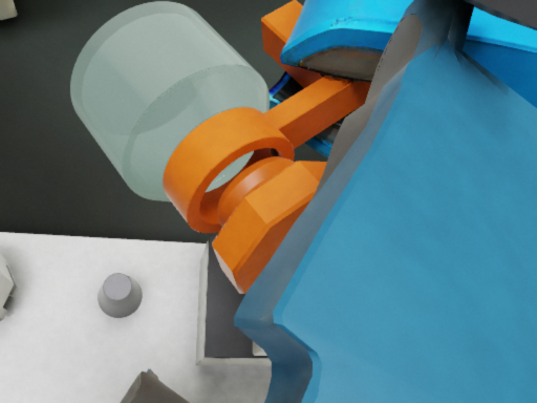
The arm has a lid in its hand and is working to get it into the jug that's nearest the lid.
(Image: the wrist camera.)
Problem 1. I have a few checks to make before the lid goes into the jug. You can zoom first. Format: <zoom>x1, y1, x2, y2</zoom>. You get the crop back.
<zoom>150, 50, 340, 240</zoom>
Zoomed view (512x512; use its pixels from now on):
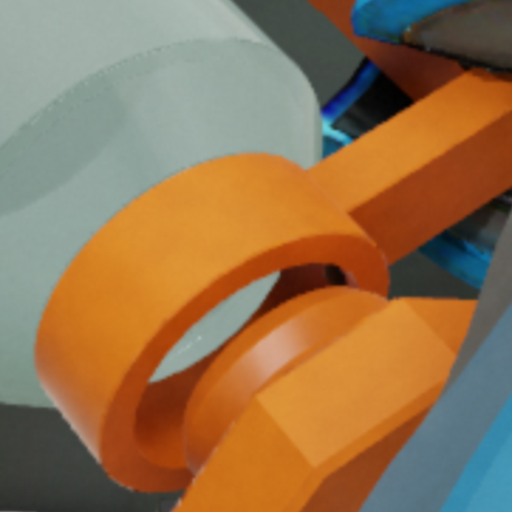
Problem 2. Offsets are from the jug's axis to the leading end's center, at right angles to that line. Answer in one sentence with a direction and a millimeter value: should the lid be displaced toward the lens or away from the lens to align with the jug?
It should be displaced 4.7 mm toward the lens.
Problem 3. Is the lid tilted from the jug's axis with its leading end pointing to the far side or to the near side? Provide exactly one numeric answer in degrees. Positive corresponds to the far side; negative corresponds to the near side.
0
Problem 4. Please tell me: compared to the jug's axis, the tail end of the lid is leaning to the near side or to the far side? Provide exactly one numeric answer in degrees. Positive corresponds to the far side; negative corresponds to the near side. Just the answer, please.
0
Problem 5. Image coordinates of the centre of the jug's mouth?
(251,369)
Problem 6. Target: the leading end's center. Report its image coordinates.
(280,375)
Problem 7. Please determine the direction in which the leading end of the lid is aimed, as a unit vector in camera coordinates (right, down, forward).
[-0.59, -0.69, 0.43]
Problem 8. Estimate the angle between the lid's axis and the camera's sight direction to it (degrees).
63
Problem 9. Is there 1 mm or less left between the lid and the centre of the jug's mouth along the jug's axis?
Yes
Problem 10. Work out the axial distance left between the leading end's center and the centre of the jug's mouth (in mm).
0.6
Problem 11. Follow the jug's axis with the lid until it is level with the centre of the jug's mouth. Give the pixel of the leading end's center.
(277,372)
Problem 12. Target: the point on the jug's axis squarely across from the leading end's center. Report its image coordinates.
(254,373)
